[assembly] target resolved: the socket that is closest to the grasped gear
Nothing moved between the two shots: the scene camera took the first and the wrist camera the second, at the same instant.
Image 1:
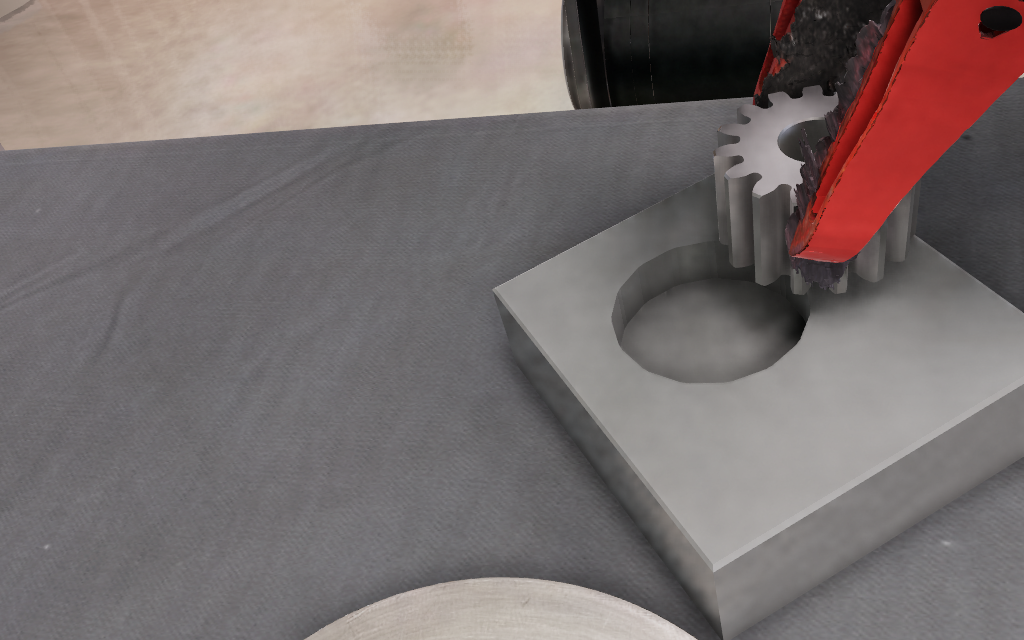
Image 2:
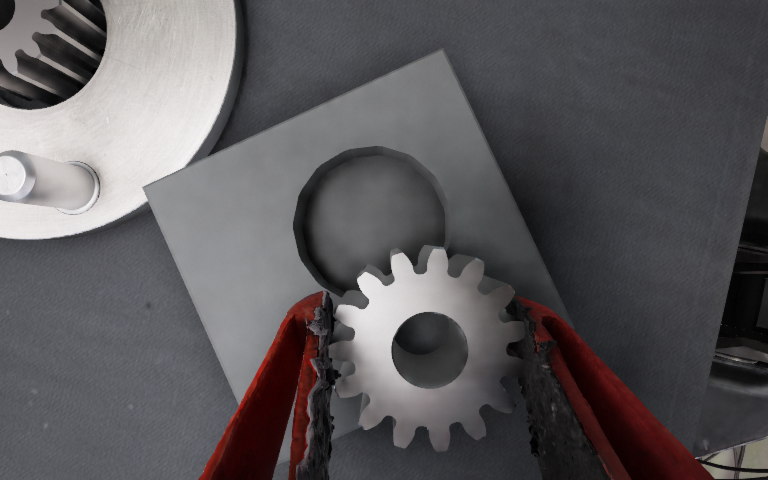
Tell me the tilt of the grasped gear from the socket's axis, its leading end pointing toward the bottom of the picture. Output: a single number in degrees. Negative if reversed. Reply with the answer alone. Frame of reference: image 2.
-1.2

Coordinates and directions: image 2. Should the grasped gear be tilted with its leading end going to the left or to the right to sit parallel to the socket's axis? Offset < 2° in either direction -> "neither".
neither

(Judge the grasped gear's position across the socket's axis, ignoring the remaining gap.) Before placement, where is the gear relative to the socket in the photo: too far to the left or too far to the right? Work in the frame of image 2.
It's too far to the right.

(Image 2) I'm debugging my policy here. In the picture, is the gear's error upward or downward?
Downward

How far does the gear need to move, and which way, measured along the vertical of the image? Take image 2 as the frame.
26.8 mm toward the top
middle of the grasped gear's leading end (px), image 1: [814, 230]
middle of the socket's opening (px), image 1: [708, 308]
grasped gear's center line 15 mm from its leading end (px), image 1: [815, 178]
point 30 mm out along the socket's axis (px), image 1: [696, 207]
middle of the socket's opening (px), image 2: [372, 224]
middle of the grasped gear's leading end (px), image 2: [420, 325]
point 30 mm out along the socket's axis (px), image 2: [365, 217]
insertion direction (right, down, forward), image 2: [0.02, 0.02, 1.00]
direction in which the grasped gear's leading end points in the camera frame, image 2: [0.00, 0.00, 1.00]
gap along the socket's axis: 5.4 mm
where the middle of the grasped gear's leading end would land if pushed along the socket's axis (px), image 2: [418, 322]
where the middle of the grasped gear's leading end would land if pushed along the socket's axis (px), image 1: [814, 247]
